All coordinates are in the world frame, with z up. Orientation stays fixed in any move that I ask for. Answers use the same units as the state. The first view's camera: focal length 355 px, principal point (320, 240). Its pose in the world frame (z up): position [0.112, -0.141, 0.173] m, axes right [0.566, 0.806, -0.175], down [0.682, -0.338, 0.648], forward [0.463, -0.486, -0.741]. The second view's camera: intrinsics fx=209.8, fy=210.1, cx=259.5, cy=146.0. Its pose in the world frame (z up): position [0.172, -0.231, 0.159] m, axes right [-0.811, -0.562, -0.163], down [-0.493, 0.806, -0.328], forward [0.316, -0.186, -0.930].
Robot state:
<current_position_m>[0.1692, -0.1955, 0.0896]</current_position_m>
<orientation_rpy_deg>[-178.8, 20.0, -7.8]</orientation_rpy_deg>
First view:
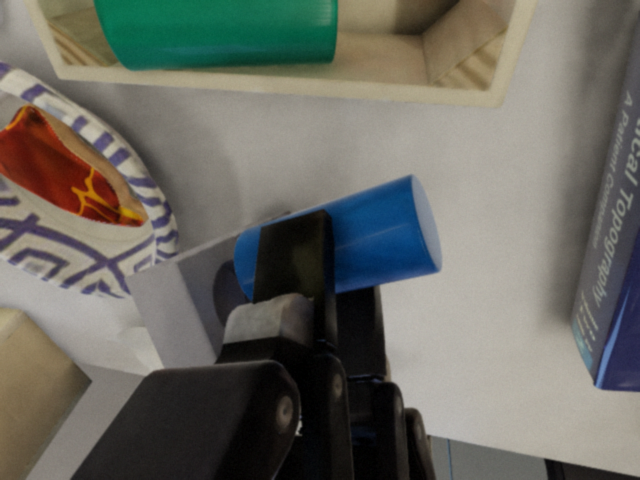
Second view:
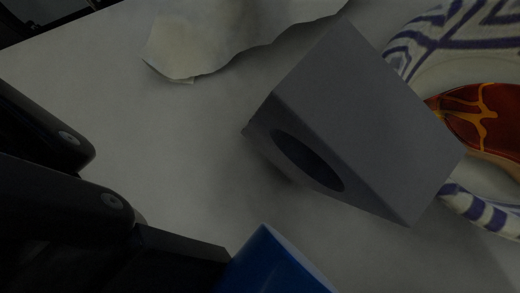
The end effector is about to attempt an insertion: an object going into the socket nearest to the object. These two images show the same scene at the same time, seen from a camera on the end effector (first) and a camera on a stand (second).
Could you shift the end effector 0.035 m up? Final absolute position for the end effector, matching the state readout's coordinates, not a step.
[0.1692, -0.1955, 0.1246]
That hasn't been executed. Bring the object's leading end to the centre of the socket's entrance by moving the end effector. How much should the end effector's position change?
[0.0146, -0.0270, -0.0065]
